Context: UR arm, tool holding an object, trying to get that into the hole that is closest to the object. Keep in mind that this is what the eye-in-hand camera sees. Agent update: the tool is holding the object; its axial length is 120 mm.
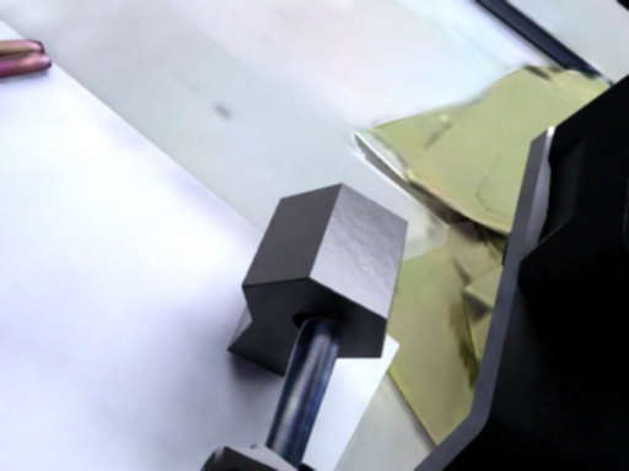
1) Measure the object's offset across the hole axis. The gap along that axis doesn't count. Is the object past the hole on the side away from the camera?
No

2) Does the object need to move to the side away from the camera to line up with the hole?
Yes

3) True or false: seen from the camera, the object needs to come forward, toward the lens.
False

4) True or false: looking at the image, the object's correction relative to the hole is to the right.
False

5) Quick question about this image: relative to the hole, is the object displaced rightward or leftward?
It's displaced rightward.
